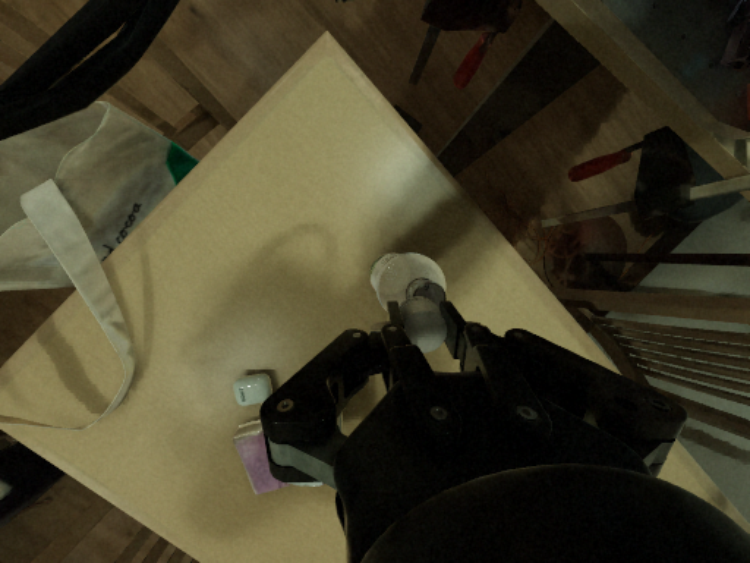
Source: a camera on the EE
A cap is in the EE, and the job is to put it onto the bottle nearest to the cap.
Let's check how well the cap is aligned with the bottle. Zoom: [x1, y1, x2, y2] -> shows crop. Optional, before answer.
[350, 240, 500, 390]
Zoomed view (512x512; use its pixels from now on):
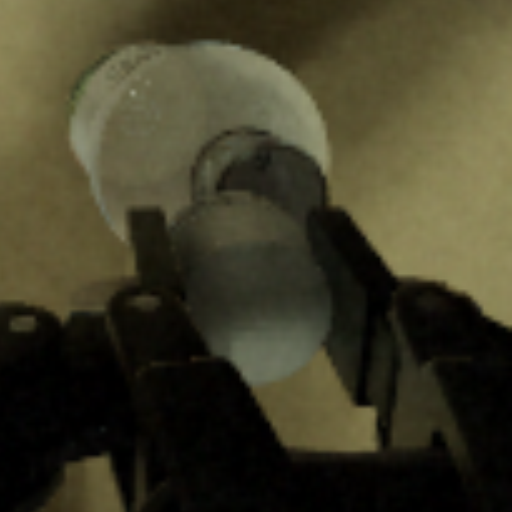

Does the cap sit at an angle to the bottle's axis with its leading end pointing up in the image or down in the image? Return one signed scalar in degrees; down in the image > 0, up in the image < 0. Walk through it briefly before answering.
Leading end at [229, 265]
20 mm back along its center line: [249, 308]
If it were straight, that would be at [257, 294]
The difference has a component of 13.5 px down in the image
At about 5.25 px/mm, that's 13.5 / 5.25 = 2.6 mm
Its rear end leans asin(2.6 / 20) = 7° that way, so its leading end points up in the image
So: -7

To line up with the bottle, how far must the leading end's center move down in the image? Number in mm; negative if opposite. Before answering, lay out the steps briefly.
Leading end at [229, 265], bottle at [271, 200]
Gap along the axis ≈ 4.5 mm
Pushed straight on, it lands at [224, 259]
Its miss has a component of 58.0 px down in the image
Scale that way ≈ 4.6 px/mm
Offset = 58.0 / 4.6 = 12.6 mm
So: -12.6

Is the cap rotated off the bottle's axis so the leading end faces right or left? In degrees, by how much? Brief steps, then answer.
Leading end at [229, 265]
20 mm back along its center line: [249, 308]
If it were straight, that would be at [257, 294]
The difference has a component of 7.6 px left
At about 5.31 px/mm, that's 7.6 / 5.31 = 1.4 mm
Its rear end leans asin(1.4 / 20) = 4° that way, so its leading end points right
So: 4 deg right

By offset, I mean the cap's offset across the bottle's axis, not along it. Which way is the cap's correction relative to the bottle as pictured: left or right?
Right
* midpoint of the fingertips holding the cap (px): [232, 251]
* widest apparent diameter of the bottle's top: 118 px
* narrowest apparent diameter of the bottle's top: 112 px
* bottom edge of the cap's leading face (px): [226, 336]
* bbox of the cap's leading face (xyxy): [152, 191, 307, 336]
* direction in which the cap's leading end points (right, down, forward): [-0.01, -0.25, 0.97]
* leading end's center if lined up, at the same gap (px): [278, 205]
